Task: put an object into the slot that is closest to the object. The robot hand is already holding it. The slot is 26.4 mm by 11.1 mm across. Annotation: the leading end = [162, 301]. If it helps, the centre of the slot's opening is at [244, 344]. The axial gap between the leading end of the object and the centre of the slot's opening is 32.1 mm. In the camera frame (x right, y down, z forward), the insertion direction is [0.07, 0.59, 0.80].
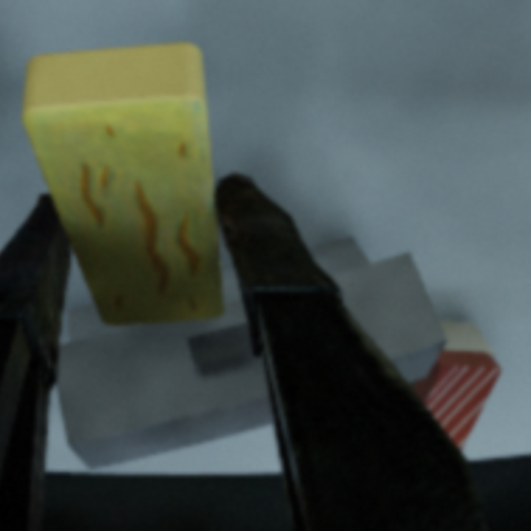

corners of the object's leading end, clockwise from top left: [104, 283], [219, 275], [223, 319], [104, 327]
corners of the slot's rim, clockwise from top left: [186, 338], [288, 310], [301, 350], [197, 378]
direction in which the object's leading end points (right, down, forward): [0.07, 0.60, 0.80]
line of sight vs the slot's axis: 20 degrees
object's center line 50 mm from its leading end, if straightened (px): [131, 179]
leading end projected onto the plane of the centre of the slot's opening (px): [176, 352]
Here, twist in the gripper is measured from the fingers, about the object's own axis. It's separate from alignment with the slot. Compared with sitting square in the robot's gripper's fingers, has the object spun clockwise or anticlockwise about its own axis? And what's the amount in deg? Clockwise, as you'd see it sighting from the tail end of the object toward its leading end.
anticlockwise, 1 degree
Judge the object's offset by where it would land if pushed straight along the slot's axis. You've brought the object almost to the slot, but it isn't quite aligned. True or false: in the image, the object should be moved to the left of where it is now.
False
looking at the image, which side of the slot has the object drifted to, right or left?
left
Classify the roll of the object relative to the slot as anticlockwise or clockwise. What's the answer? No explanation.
clockwise
